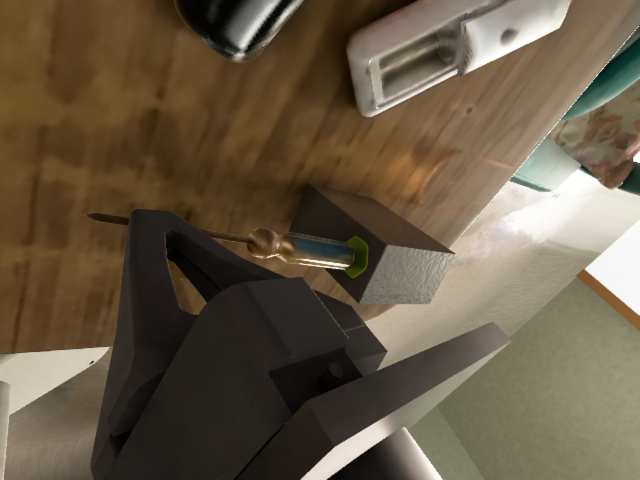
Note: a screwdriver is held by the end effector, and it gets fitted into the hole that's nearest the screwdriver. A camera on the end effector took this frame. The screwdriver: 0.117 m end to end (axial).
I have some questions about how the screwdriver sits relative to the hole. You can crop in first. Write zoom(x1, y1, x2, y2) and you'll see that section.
zoom(270, 200, 400, 330)
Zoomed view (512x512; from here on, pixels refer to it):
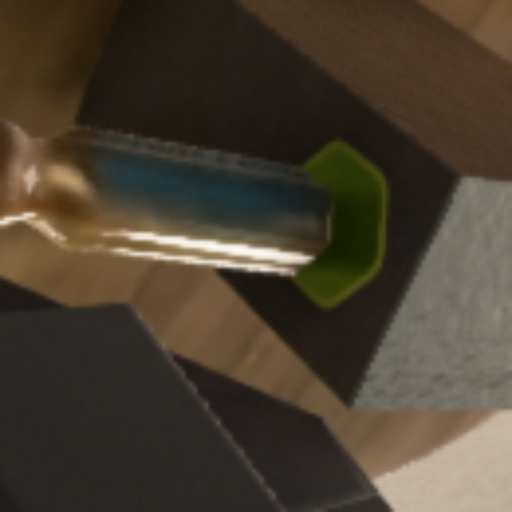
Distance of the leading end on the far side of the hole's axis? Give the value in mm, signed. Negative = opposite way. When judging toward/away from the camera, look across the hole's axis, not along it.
1.7
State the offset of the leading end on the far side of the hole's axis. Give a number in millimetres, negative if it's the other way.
1.7
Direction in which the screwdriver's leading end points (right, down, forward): [0.75, 0.14, 0.64]
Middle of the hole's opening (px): [331, 224]
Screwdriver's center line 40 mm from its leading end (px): [54, 183]
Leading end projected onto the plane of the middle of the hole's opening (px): [322, 224]
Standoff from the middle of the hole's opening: 2.2 mm
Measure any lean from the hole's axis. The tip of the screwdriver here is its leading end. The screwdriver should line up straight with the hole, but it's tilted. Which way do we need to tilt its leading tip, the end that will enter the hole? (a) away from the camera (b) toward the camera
b
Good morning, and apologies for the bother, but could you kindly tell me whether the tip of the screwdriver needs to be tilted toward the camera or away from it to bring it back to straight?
Toward
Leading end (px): [310, 223]
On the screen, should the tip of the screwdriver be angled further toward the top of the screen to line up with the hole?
Yes
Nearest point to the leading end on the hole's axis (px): [319, 222]
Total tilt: 3°
